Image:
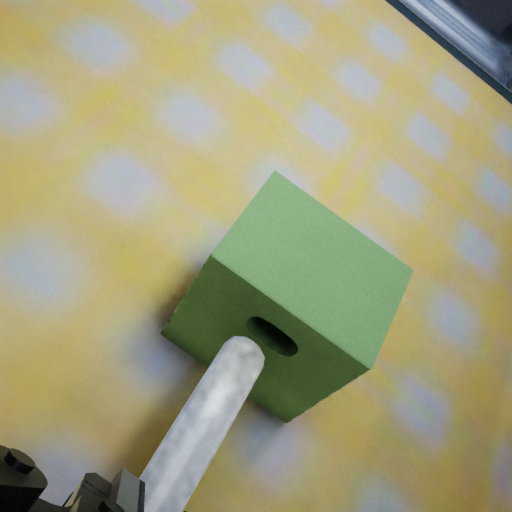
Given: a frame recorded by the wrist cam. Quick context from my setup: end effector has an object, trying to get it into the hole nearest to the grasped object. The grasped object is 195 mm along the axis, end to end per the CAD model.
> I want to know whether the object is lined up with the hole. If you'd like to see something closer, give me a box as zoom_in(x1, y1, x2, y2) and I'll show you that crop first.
zoom_in(120, 260, 360, 500)
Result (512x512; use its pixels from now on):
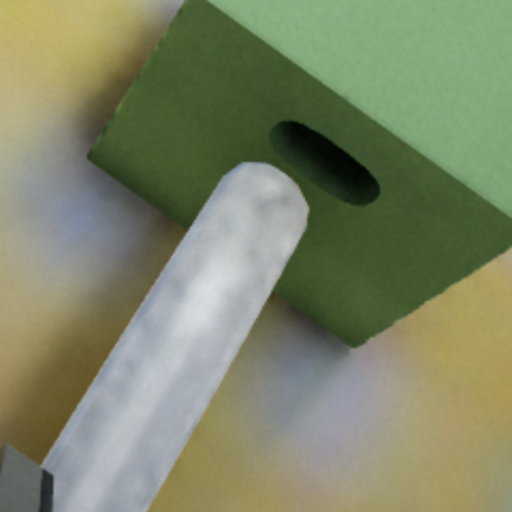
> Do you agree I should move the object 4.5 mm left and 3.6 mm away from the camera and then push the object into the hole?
Not yet. That move goes the wrong way. Shift the object 4.5 mm right and 3.6 mm away from the camera. Then guide it straight in.
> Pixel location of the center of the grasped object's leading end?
(282, 174)
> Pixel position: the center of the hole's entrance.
(323, 164)
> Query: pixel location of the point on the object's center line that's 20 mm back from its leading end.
(213, 281)
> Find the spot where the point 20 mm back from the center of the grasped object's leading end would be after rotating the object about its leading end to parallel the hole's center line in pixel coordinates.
(216, 282)
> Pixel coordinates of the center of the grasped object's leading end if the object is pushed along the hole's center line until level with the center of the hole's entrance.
(305, 137)
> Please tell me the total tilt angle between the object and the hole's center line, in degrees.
1
